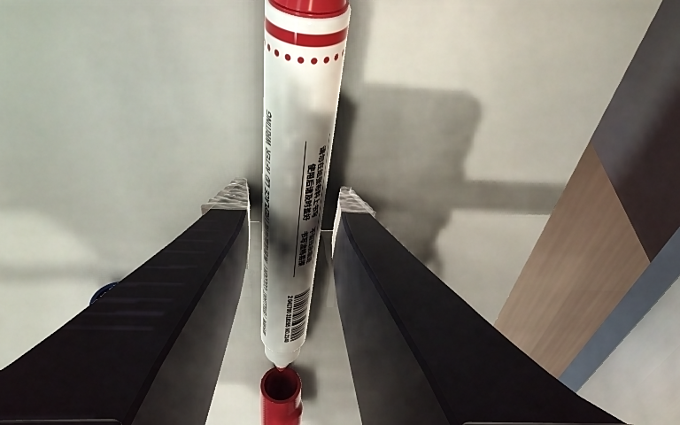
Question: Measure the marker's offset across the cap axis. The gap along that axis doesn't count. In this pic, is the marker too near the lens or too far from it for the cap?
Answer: Too far
